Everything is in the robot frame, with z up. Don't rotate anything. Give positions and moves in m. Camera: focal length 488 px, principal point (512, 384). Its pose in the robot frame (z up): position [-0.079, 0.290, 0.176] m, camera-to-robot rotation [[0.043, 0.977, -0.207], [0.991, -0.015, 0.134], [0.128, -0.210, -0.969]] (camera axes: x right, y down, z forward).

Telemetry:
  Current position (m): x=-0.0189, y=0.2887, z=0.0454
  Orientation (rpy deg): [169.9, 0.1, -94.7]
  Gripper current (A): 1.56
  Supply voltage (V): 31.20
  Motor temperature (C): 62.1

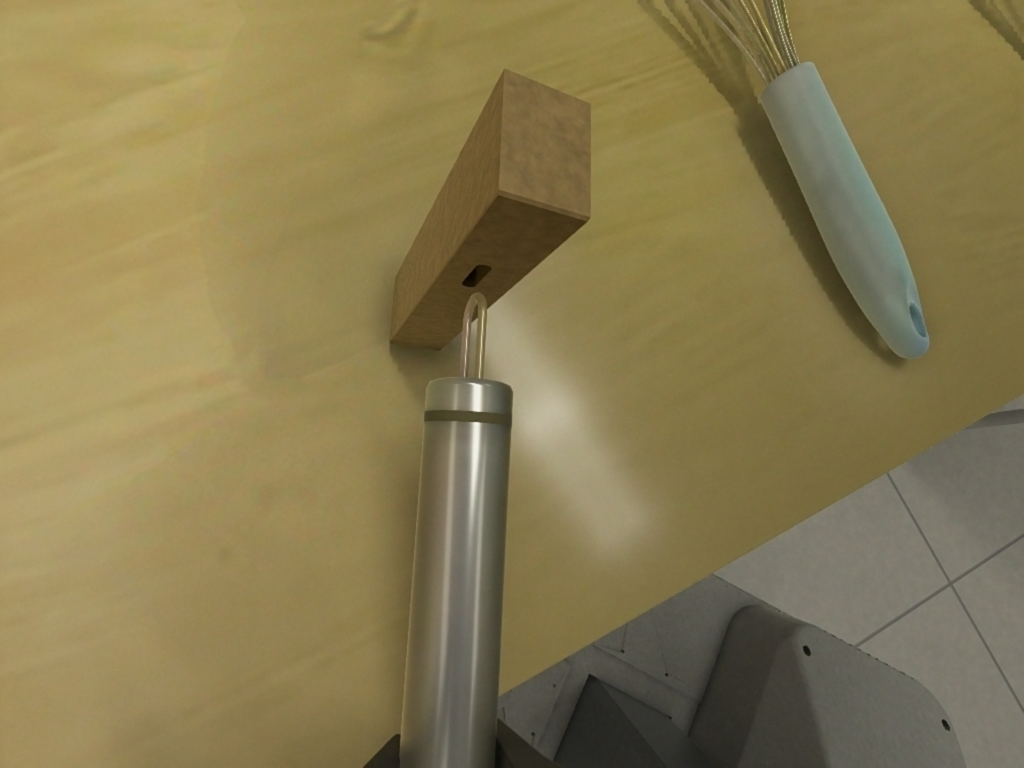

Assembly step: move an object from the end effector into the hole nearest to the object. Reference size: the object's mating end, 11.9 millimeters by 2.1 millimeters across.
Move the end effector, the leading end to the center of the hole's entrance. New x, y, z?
x=-0.0251, y=0.2891, z=0.0410
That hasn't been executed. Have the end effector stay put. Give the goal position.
x=-0.0189, y=0.2887, z=0.0454
